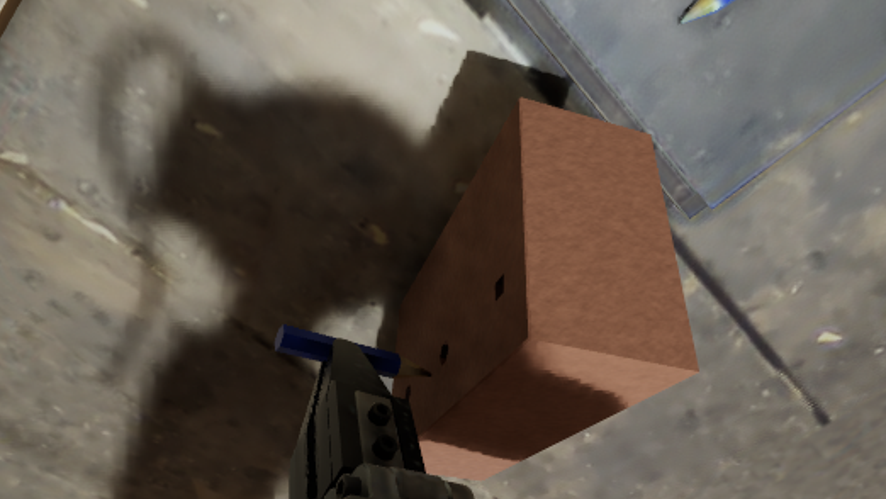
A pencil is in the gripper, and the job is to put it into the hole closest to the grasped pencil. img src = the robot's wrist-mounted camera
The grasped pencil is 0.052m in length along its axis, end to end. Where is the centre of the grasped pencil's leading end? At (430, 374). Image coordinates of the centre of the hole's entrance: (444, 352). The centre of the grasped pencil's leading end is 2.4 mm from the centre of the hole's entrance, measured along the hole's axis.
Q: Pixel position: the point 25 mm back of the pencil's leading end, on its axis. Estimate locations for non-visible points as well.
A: (362, 358)

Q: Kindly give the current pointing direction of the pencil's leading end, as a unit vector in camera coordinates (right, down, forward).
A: [0.85, 0.28, 0.43]

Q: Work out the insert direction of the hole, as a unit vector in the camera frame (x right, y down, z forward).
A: [0.96, 0.20, 0.20]

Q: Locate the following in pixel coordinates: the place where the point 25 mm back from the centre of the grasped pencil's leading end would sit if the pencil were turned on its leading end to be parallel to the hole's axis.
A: (356, 362)

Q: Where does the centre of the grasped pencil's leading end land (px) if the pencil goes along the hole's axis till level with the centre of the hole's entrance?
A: (437, 376)

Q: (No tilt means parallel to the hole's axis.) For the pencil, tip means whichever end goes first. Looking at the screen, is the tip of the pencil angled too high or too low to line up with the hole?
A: Too low

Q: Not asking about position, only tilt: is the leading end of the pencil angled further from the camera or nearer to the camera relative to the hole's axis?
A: Further

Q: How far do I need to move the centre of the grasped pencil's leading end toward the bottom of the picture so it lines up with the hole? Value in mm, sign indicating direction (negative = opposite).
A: -7.9

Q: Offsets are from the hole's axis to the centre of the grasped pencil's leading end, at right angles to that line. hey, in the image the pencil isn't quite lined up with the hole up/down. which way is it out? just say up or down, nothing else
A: down
